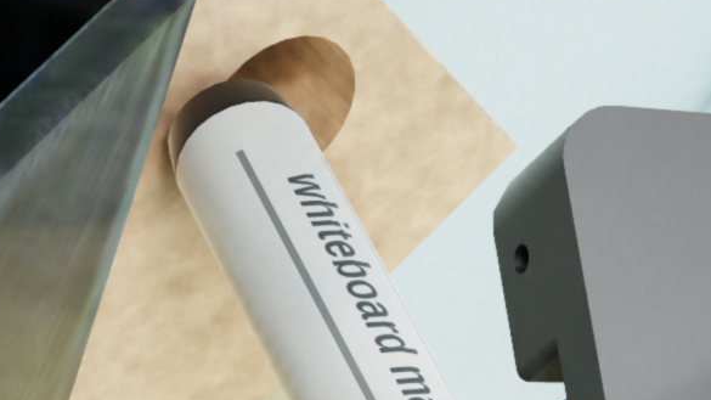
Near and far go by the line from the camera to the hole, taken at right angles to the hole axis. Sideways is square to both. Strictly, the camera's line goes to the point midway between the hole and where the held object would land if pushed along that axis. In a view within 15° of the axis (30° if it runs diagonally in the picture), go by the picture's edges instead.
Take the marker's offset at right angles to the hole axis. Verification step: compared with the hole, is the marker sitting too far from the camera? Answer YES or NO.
NO

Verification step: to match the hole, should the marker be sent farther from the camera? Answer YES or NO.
YES

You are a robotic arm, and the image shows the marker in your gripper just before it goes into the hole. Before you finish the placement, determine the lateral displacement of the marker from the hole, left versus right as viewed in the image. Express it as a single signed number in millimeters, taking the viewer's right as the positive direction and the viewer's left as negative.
-5.4 mm

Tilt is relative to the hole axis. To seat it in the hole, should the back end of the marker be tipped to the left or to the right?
right

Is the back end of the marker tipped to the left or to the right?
left

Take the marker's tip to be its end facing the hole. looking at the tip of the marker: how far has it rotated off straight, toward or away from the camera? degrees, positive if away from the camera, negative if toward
+8°

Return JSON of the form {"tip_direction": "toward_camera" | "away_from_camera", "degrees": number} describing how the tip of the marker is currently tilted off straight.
{"tip_direction": "away_from_camera", "degrees": 8}
